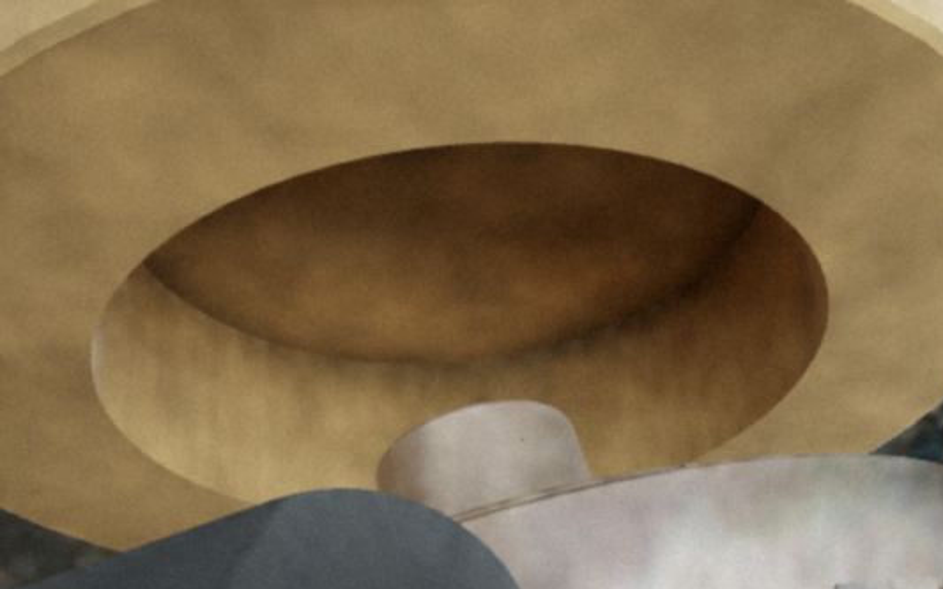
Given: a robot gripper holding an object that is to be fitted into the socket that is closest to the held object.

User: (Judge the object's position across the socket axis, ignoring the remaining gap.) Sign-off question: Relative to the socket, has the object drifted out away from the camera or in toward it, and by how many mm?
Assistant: In toward the camera, 5.6 mm
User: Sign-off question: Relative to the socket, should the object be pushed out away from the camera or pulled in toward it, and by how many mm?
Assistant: Out away from the camera, 5.6 mm
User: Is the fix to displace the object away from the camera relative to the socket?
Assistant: Yes
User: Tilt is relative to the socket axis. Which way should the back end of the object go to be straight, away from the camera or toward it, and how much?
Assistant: Away from the camera, 2 degrees.
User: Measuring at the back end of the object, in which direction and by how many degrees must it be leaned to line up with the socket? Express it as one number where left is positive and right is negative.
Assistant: +9°
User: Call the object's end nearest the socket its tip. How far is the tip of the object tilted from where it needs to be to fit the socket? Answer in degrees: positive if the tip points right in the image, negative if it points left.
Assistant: -9°
